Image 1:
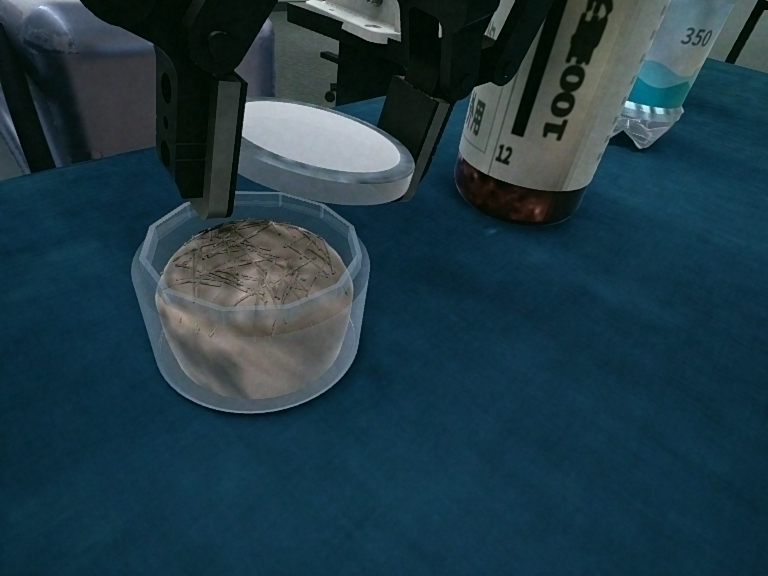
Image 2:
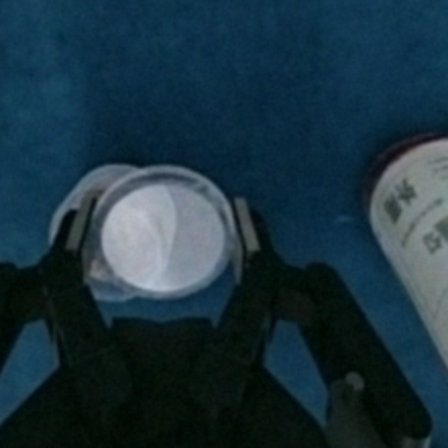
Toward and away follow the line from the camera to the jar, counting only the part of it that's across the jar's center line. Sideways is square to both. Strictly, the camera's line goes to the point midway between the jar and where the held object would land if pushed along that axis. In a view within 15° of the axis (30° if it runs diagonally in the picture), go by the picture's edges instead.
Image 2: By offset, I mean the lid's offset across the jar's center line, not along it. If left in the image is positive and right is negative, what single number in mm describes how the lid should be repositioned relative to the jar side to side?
+21.0 mm
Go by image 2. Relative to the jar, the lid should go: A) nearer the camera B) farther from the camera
B
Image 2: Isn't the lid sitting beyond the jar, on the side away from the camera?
No
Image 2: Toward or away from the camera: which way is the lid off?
Toward the camera
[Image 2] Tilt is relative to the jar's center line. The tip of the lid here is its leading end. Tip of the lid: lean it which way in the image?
Right
